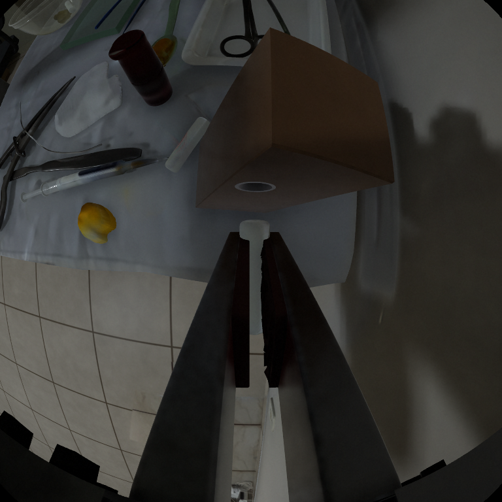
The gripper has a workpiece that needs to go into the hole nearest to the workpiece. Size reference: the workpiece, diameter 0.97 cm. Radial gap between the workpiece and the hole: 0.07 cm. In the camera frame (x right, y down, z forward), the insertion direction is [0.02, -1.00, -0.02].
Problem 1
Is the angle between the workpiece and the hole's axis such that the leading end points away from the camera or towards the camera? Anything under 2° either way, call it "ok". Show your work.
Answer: If it were straight, the workpiece would be seen about 84° from end-on
It's seen about 96° from end-on
Its rear end leans 96 - 84 = 12° away from the camera, so its leading end points towards the camera
Answer: towards
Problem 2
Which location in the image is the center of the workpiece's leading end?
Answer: (254, 220)
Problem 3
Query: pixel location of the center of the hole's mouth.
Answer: (255, 187)
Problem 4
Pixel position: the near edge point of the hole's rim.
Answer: (255, 182)
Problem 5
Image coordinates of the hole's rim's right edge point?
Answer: (272, 187)
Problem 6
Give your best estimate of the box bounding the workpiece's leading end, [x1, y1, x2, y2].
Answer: [239, 219, 270, 222]
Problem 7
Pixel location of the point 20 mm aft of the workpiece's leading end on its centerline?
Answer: (254, 280)
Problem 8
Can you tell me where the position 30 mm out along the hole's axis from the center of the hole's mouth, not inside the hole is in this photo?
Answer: (253, 277)
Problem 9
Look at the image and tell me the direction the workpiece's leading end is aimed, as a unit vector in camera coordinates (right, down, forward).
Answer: [0.00, -0.97, -0.23]
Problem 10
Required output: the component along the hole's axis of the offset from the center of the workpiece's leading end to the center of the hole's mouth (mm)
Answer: 11.5
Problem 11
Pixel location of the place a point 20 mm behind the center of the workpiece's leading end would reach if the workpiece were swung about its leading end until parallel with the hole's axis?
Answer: (253, 283)
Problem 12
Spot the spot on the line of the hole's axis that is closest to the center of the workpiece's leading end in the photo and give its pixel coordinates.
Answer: (254, 221)
